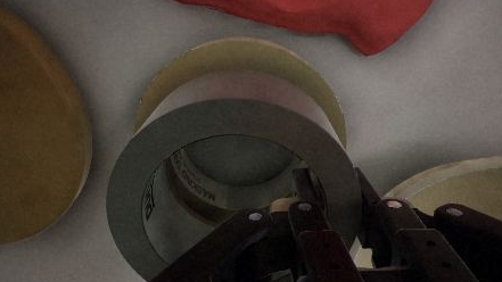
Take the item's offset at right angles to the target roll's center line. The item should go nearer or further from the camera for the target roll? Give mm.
Nearer, 7 mm.
